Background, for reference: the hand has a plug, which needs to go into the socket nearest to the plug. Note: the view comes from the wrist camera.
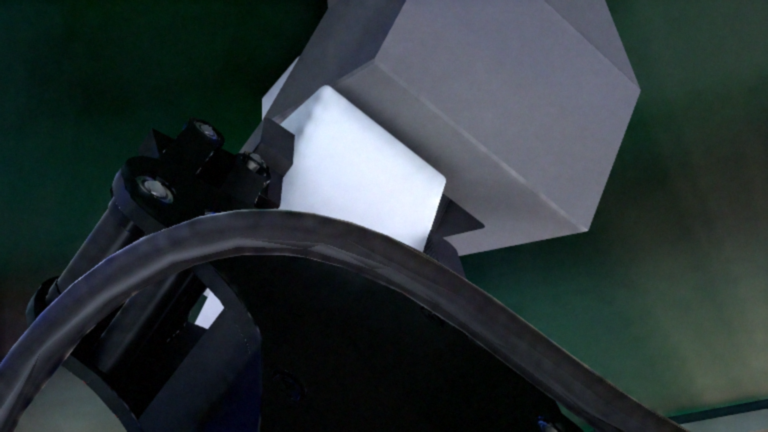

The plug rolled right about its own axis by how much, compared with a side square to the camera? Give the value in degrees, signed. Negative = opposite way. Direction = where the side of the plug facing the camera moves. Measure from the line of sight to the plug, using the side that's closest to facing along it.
+21
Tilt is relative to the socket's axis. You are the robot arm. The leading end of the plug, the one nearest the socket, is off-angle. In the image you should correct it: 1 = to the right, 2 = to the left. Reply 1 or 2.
1
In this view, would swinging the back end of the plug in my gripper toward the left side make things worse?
No
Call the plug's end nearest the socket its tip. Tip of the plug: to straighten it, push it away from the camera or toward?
Toward
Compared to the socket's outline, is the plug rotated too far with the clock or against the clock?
against
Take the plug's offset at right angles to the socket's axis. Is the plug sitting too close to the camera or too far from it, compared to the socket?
Too close
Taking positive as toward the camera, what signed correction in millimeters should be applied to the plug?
-19 mm
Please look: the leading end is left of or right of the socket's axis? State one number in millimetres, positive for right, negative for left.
-13
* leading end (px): (360, 153)
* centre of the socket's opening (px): (402, 192)
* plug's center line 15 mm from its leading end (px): (342, 198)
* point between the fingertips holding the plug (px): (338, 222)
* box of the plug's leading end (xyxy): [273, 80, 449, 216]
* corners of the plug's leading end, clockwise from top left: (273, 128), (326, 80), (449, 177), (390, 216)
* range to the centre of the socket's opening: 22.8 cm
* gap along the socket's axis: 5 mm
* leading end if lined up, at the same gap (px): (395, 206)
